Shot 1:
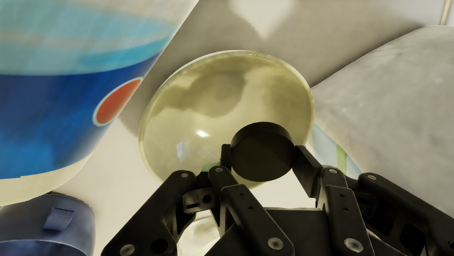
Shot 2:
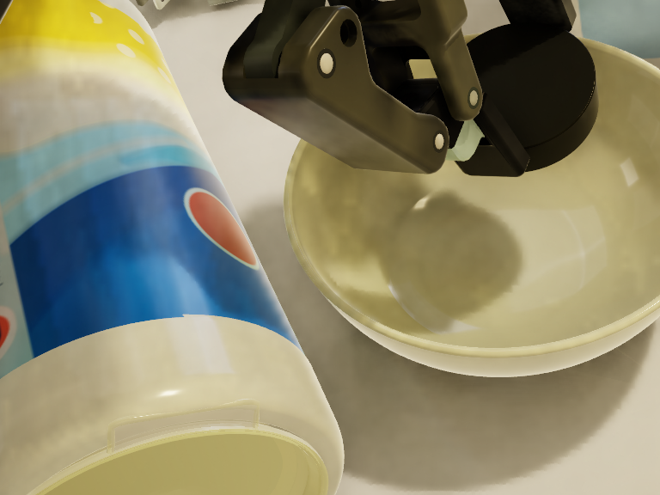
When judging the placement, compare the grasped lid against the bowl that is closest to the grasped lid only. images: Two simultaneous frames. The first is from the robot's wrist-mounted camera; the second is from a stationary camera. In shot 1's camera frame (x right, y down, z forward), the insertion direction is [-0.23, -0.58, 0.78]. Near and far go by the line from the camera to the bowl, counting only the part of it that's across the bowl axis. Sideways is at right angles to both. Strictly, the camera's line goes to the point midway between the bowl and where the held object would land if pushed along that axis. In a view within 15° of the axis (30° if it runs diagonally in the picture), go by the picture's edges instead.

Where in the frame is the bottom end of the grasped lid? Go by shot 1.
(260, 147)
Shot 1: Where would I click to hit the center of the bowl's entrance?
(232, 141)
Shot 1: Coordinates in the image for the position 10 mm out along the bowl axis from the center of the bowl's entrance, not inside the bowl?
(236, 150)
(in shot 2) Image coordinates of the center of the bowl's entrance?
(494, 170)
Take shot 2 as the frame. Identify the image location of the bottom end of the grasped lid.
(521, 108)
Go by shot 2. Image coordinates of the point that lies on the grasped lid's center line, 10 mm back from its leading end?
(517, 91)
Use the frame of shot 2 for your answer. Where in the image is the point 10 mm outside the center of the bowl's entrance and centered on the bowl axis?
(492, 148)
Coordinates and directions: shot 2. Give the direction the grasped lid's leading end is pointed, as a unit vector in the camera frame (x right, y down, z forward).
[0.32, 0.43, 0.84]
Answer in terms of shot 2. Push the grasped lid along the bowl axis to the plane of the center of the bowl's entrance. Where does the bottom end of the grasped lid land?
(522, 128)
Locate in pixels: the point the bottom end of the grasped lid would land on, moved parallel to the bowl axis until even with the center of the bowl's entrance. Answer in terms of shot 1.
(257, 140)
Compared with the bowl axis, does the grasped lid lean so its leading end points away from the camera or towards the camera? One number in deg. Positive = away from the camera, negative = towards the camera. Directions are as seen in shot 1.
8
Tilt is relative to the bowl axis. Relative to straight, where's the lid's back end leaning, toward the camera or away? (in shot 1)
It's leaning toward the camera.
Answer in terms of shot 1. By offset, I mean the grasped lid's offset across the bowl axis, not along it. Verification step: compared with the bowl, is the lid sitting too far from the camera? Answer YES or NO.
YES
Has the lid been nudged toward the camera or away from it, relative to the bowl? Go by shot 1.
Away from it
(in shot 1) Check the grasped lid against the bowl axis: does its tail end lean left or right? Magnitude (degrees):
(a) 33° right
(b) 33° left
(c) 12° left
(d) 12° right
c
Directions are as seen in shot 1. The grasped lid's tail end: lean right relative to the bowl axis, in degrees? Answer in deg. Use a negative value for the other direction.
-12
